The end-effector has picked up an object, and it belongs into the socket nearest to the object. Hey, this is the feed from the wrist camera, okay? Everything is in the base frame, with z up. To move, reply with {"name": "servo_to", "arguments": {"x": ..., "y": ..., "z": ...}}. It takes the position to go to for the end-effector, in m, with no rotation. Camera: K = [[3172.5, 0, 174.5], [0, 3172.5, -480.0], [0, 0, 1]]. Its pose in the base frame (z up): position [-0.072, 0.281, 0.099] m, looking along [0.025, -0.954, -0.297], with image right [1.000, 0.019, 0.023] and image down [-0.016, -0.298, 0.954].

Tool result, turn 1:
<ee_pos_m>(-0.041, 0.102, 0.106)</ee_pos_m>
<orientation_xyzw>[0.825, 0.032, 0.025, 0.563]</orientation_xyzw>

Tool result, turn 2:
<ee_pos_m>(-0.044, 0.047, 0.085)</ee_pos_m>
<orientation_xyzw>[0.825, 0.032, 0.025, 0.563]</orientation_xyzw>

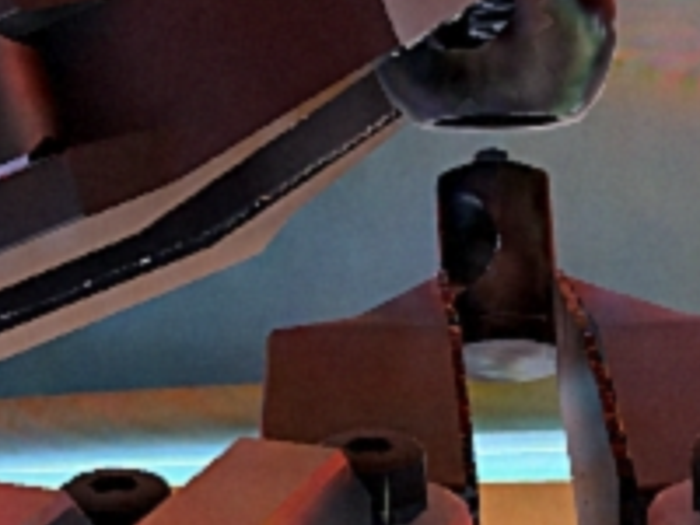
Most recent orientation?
[0.825, 0.032, 0.025, 0.563]
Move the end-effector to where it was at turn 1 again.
{"name": "servo_to", "arguments": {"x": -0.041, "y": 0.102, "z": 0.106}}
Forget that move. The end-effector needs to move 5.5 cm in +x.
{"name": "servo_to", "arguments": {"x": 0.011, "y": 0.047, "z": 0.085}}
